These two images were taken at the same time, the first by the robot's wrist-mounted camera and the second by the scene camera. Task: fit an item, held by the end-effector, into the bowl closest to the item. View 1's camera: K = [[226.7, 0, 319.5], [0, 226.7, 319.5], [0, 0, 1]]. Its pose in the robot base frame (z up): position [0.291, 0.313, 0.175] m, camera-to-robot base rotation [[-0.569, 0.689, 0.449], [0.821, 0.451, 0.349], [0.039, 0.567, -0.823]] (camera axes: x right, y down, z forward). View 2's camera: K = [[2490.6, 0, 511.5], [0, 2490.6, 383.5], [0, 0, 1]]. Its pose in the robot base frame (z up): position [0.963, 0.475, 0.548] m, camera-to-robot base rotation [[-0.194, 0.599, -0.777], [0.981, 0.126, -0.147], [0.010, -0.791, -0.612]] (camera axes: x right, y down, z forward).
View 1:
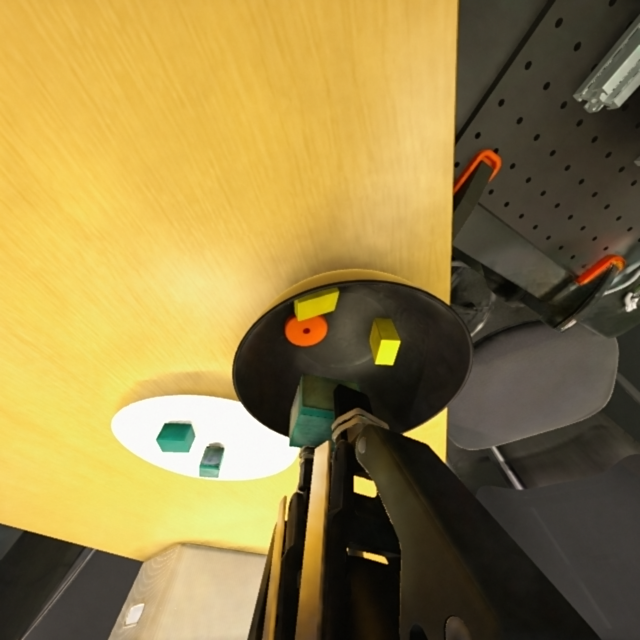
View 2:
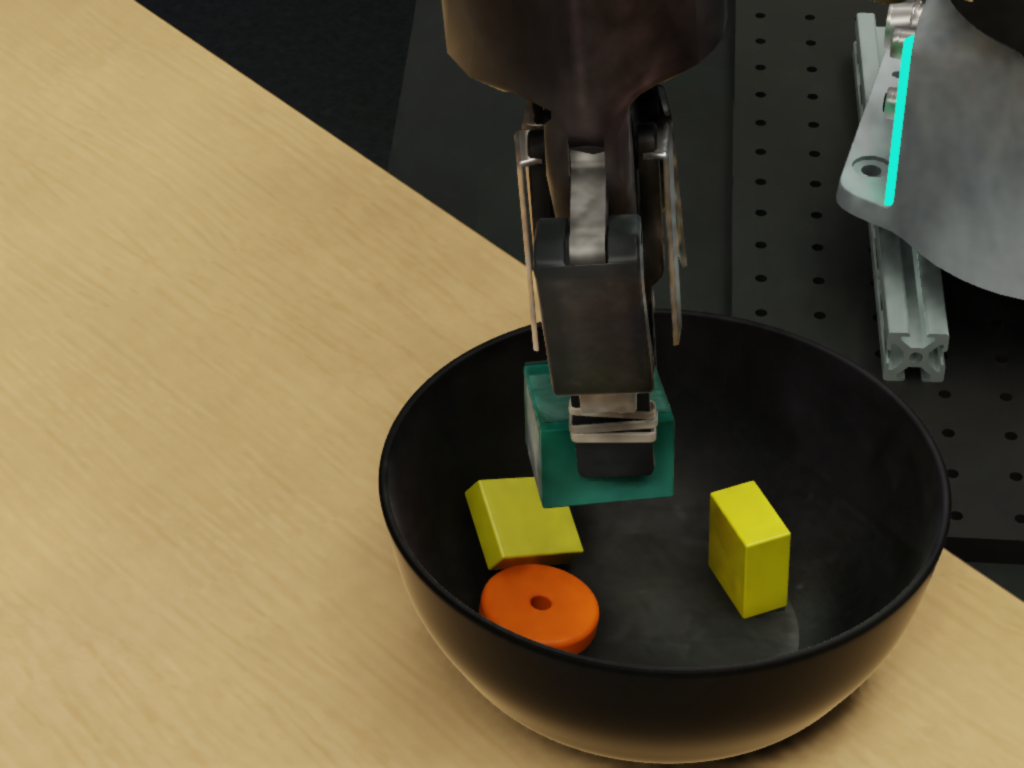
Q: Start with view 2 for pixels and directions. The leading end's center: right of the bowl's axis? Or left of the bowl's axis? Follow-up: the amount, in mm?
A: 19.9 mm left
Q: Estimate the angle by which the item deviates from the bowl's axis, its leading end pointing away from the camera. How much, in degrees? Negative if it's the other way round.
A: -6
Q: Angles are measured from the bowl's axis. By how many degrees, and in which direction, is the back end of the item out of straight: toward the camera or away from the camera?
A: 6°, away from the camera
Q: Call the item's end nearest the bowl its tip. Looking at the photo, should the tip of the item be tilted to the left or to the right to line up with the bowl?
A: To the left.
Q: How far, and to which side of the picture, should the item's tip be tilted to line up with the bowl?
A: 2° to the left
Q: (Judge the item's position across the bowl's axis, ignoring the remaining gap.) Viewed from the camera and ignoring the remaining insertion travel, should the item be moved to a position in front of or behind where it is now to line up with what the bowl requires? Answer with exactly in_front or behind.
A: behind
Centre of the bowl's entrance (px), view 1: [352, 386]
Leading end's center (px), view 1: [323, 397]
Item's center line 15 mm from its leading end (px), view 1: [324, 415]
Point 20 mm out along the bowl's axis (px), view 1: [356, 410]
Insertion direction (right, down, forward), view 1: [-0.04, -0.57, 0.82]
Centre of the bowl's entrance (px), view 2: [664, 475]
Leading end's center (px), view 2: [597, 469]
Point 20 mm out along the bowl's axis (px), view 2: [667, 424]
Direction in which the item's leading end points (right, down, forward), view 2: [0.02, 0.86, 0.52]
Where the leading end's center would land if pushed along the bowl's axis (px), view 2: [596, 492]
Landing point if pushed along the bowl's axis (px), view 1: [322, 386]
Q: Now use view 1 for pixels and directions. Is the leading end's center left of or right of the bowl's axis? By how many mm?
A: 21.8 mm left
